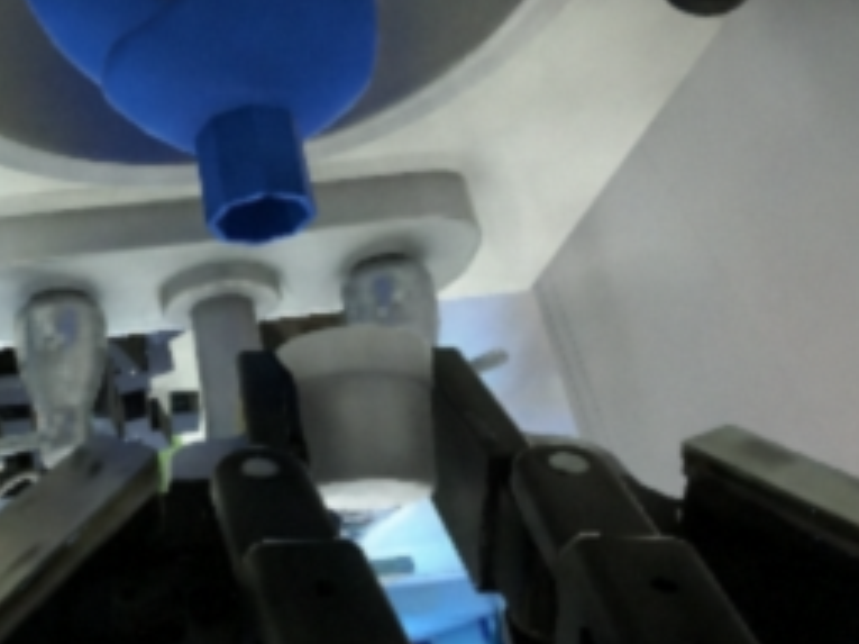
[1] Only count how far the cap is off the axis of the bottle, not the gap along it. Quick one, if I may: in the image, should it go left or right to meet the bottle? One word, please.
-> left

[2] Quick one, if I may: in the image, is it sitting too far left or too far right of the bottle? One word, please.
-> right

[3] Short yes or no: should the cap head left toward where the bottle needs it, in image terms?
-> Yes

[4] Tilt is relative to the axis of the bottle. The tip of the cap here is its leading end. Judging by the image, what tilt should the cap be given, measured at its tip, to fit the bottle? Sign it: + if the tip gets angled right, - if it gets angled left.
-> -6°

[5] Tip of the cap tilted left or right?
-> Right

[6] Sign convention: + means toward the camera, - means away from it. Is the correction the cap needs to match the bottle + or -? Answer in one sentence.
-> The correction is -.

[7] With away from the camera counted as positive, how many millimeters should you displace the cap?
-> 3.0 mm

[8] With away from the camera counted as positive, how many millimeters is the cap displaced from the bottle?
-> -3.0 mm
